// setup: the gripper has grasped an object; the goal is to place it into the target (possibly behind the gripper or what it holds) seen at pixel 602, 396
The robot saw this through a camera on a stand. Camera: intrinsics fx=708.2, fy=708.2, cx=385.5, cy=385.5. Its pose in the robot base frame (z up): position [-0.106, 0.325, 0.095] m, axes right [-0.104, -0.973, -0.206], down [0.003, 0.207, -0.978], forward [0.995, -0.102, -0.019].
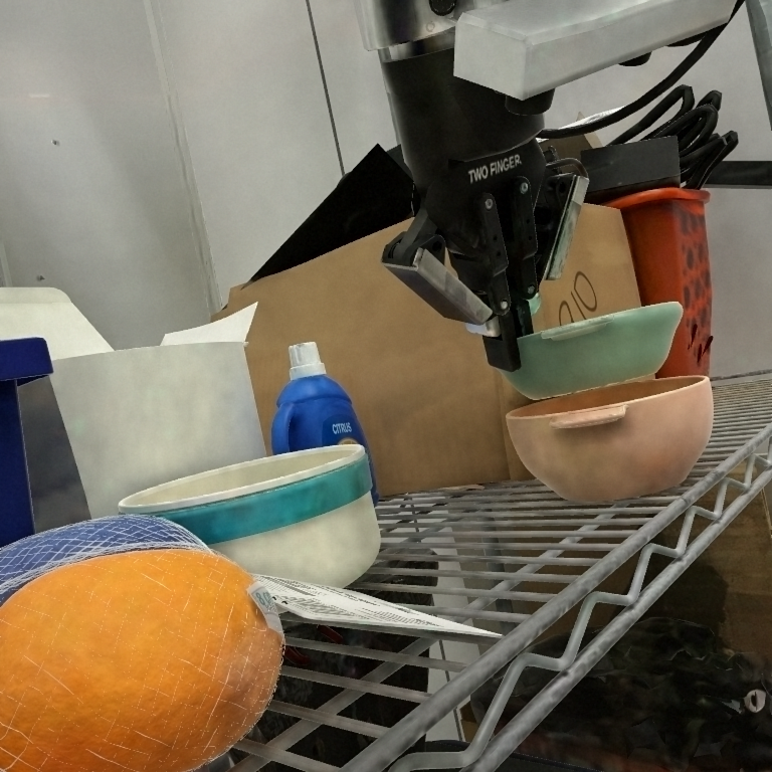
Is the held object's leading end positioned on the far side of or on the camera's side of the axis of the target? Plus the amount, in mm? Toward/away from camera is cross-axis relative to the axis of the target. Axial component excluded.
Unclear from this view: probably between 2 mm to the camera's side and 25 mm to the far side. I'd look again from closer, or from another side.

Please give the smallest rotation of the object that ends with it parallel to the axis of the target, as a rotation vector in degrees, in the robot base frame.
[1, -3, 0]

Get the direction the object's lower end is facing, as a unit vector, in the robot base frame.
[-0.06, -0.02, -1.00]

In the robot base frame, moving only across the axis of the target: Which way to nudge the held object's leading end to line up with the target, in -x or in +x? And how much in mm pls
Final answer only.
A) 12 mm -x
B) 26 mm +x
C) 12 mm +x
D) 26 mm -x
A

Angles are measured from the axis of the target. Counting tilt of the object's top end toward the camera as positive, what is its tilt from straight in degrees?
-3°

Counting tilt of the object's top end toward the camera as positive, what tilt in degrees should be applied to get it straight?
3°

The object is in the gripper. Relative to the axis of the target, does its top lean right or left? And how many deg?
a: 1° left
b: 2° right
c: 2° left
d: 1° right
c

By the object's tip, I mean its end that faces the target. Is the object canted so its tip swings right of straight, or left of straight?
Right

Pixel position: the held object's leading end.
(593,386)

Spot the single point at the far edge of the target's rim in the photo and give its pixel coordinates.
(600,388)

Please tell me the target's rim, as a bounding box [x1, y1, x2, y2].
[509, 376, 704, 416]

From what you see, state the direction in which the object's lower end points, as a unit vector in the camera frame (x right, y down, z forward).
[0.23, 0.97, -0.03]

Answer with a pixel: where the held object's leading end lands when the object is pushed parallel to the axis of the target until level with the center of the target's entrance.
(595,395)

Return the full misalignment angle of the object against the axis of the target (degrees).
3°
